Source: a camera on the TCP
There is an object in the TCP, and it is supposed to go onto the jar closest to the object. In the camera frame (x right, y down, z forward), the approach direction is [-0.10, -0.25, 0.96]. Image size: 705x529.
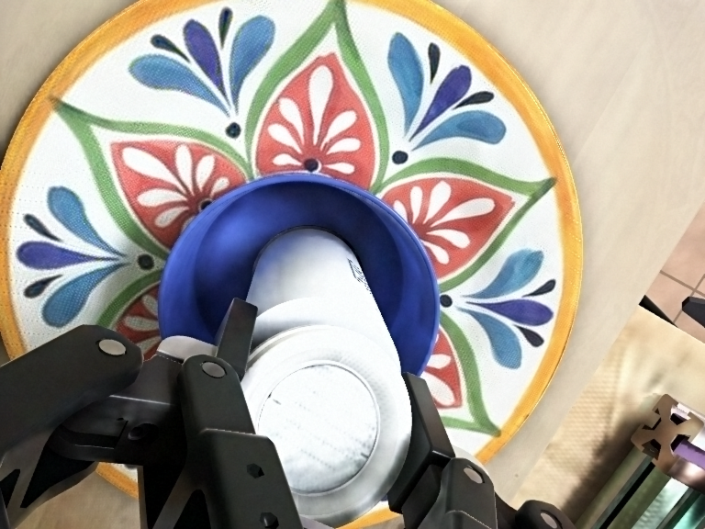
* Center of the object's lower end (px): [316, 425]
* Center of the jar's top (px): [314, 382]
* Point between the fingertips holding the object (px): [317, 363]
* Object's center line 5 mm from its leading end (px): [322, 429]
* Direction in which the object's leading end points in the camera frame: [-0.32, 0.06, 0.95]
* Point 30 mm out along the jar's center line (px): [317, 442]
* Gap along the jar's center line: 17 mm
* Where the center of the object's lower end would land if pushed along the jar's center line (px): [314, 394]
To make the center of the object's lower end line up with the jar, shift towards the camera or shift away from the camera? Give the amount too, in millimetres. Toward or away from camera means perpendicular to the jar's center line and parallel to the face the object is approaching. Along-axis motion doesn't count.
4 mm towards
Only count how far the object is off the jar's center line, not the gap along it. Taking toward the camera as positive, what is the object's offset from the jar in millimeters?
-4 mm
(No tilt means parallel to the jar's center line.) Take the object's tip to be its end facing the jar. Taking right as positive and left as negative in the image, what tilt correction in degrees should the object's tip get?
14°
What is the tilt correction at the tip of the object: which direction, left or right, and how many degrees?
Right, 14°
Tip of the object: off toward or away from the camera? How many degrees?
Away, 17°
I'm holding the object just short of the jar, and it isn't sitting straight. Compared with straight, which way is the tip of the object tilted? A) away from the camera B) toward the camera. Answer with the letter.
A
